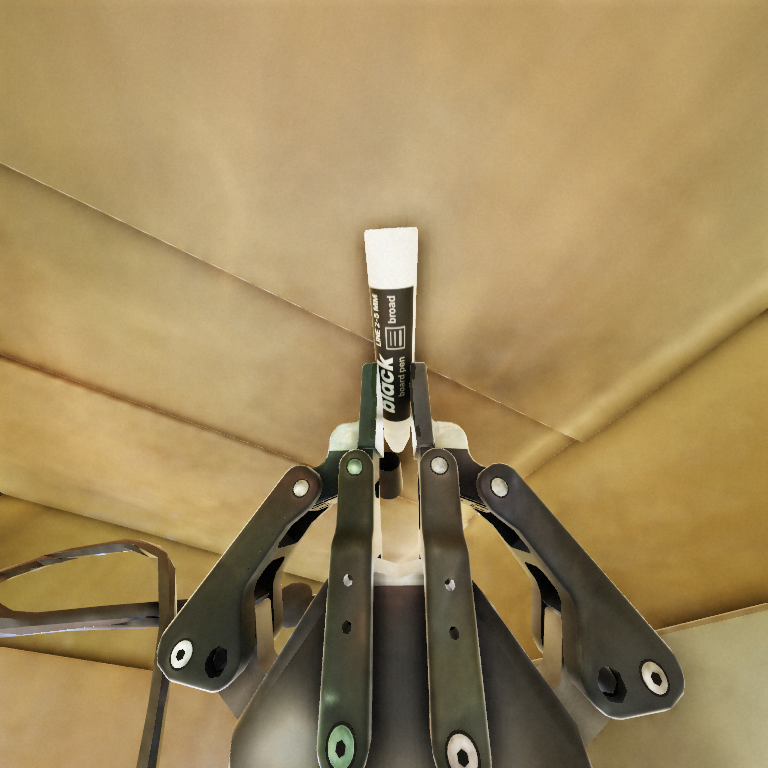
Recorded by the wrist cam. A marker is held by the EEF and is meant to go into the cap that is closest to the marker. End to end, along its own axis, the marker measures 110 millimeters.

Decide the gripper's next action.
Swing the marker's back end 4 deg farther from the camera, pivoting on its leading end. Move the marker 6.0 mm left and 3.5 mm closer to the camera. Then guide it straight in.
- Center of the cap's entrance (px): (387, 461)
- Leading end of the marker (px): (397, 447)
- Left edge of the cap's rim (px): (375, 461)
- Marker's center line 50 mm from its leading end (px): (395, 376)
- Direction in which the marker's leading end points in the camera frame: [0.05, 0.83, 0.56]
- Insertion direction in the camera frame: [0.03, 0.86, 0.50]
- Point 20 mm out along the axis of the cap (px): (386, 436)
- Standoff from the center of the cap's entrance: 8.2 mm
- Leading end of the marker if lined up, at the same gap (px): (387, 451)
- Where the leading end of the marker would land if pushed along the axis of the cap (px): (397, 456)
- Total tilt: 4 deg
